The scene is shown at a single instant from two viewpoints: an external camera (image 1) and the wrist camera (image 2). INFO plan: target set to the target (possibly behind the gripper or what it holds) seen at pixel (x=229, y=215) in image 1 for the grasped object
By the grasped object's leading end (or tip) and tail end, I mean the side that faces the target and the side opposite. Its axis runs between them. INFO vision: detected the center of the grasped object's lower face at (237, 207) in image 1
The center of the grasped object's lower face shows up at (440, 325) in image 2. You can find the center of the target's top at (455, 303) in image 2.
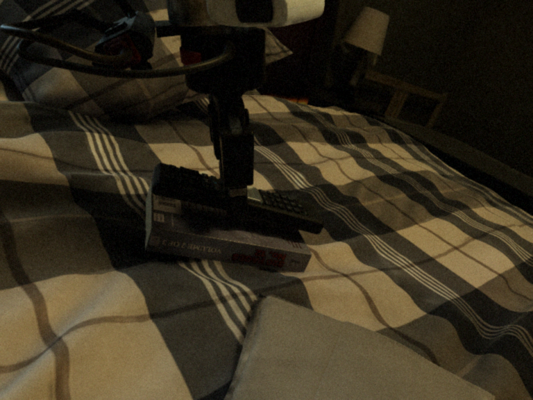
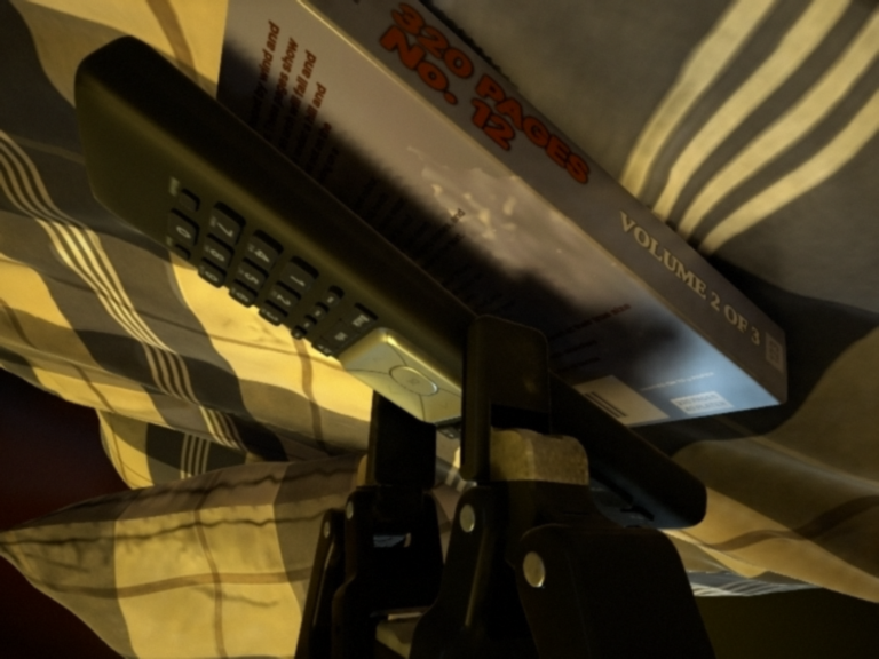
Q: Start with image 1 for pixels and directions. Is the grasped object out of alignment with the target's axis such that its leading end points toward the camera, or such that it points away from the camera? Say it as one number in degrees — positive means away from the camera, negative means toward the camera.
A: 0
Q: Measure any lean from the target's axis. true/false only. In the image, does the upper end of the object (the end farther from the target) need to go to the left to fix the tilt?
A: true
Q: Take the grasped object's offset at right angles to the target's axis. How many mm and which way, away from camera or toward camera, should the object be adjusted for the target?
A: 5 mm away from the camera.
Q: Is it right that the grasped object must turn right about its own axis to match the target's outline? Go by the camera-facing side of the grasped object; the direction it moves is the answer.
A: yes
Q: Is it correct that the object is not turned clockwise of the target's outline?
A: No
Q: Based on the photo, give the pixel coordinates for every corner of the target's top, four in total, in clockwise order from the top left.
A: (150, 179), (285, 207), (312, 254), (151, 227)
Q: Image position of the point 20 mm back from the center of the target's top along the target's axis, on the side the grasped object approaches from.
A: (234, 200)
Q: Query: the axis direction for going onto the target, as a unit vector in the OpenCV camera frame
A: [-0.33, 0.86, 0.38]
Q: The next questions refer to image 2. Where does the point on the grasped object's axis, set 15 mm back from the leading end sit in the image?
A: (420, 366)
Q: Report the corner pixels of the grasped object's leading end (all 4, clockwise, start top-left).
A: (143, 38), (693, 471), (595, 475), (144, 155)
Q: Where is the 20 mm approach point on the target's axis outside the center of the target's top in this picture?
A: (434, 352)
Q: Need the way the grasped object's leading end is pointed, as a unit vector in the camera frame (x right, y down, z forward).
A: [0.38, -0.77, 0.52]
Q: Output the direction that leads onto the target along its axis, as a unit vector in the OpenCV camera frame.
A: [0.35, -0.79, 0.50]
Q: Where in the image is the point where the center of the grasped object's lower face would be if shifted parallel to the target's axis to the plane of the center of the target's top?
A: (456, 289)
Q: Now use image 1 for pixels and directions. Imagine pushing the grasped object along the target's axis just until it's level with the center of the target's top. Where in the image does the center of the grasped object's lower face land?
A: (233, 219)
